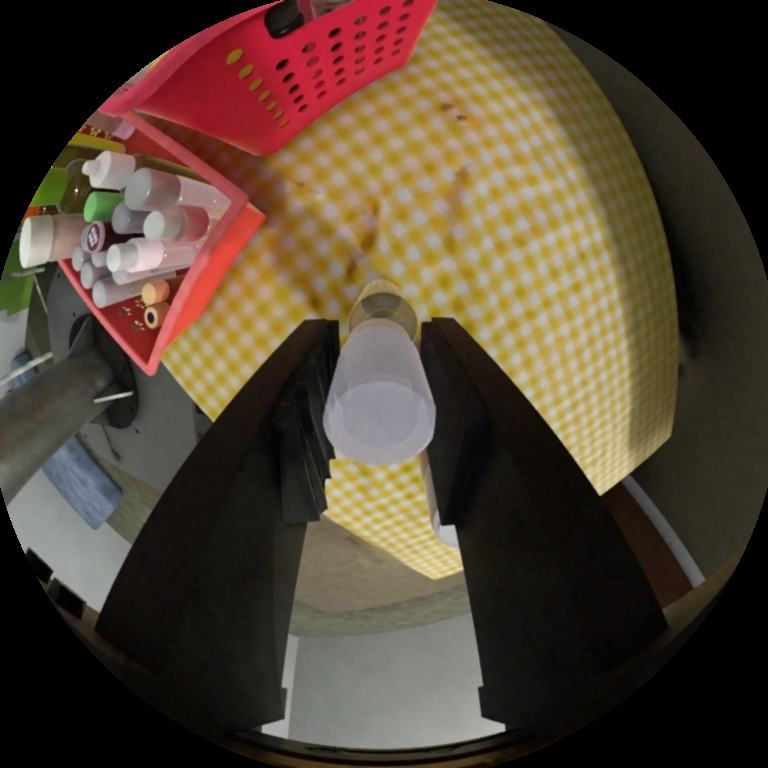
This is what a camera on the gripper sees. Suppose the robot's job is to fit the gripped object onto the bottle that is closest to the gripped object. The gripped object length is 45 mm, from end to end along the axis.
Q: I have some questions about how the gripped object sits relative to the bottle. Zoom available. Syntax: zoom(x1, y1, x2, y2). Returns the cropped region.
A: zoom(260, 280, 480, 500)
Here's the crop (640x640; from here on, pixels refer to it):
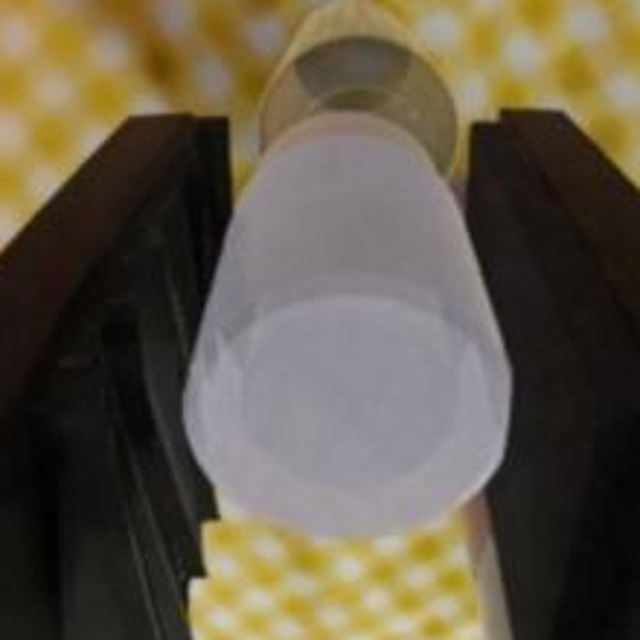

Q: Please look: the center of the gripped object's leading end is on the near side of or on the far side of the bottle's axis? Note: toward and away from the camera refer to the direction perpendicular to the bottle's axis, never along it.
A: far side

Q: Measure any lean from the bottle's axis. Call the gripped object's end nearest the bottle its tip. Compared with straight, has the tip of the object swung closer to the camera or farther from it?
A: closer

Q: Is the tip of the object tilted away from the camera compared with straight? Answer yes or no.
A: no

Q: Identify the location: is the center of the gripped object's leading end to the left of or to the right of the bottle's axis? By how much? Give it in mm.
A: left, 2.2 mm

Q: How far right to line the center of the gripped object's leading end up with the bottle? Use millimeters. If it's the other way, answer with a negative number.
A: 2.2
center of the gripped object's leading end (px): (345, 203)
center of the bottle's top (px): (360, 150)
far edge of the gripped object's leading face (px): (350, 288)
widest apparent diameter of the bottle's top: 130 px
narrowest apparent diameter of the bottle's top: 124 px
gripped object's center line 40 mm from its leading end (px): (349, 392)
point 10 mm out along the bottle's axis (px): (361, 171)
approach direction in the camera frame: [-0.02, -0.43, 0.90]
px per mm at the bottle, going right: 7.2

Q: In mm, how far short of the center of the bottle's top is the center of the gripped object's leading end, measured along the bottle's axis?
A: Unclear from nearly end-on: about 11 to 23 mm. A look from the side would help.
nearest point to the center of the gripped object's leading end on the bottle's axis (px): (362, 183)
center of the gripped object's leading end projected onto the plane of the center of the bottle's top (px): (345, 168)
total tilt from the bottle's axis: 2.4 degrees
